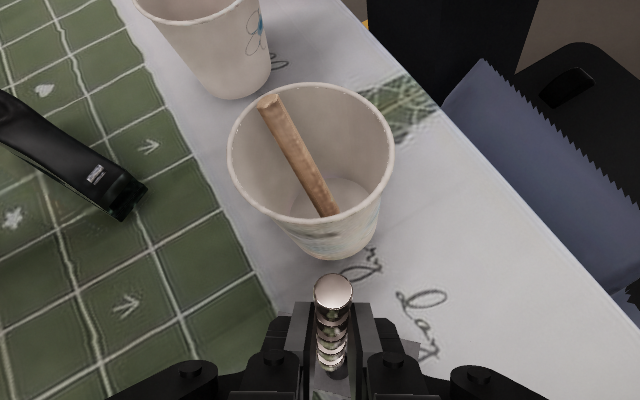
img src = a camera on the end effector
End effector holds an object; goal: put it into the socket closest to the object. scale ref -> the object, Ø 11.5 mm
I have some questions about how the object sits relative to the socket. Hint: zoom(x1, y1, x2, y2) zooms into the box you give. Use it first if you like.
zoom(280, 300, 380, 400)
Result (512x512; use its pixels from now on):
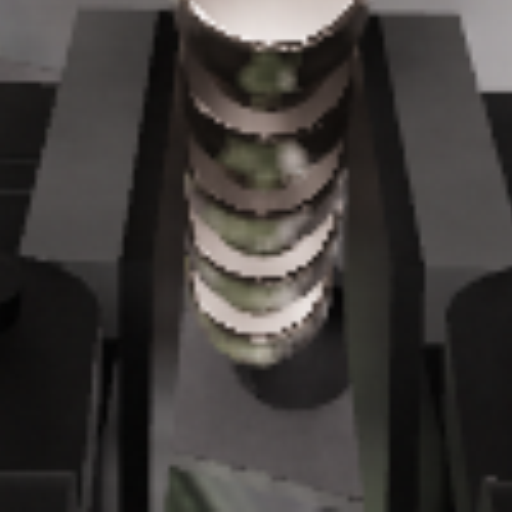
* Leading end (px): [257, 318]
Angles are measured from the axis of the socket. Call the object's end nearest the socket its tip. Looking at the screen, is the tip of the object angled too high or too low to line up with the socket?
Too low
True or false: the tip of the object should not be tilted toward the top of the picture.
False
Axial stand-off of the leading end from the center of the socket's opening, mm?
Can't tell exactly from nearly end-on: roughly 7 to 30 mm. A look from the side would help.
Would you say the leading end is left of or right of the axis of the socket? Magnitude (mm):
2.1 mm left
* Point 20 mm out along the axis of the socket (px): [268, 300]
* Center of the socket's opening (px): [295, 331]
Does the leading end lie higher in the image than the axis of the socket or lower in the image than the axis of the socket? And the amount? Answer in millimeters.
0.1 mm lower
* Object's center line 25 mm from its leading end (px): [260, 231]
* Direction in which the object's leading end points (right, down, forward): [0.01, 0.55, 0.84]
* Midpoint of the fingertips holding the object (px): [265, 203]
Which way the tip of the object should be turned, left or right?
It should be turned to the right.
